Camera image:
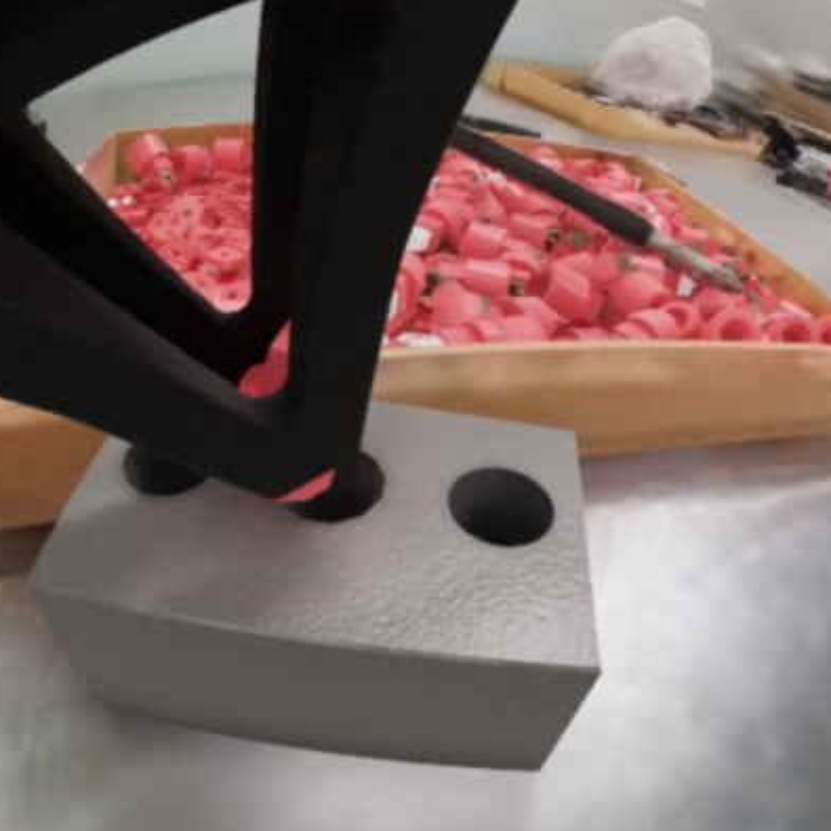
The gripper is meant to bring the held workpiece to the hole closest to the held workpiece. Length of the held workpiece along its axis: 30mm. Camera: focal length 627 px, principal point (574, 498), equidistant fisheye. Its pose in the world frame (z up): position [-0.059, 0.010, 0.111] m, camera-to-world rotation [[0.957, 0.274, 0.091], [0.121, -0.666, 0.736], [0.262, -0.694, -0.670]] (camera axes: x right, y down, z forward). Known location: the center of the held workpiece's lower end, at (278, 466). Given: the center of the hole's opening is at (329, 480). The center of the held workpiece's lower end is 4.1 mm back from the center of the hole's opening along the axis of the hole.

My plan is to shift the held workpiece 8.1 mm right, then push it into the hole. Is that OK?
Not yet. Tilt the held workpiece's top 15° left and 4° to the near side, pivoting on its bottom. Then make that move, and push it straight in.
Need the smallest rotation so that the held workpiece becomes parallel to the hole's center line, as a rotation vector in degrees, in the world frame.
[11, -11, 0]
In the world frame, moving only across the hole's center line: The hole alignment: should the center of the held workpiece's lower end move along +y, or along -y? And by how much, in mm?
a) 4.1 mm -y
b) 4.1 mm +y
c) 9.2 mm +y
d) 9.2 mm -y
b
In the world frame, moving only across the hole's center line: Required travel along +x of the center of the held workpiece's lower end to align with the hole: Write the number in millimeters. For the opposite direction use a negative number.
7.0
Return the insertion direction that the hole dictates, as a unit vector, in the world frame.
[0.00, 0.00, -1.00]
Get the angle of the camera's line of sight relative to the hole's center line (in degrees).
46°
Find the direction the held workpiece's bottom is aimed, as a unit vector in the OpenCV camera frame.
[-0.46, 0.74, 0.49]
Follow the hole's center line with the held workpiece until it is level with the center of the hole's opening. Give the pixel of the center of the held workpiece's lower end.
(280, 485)
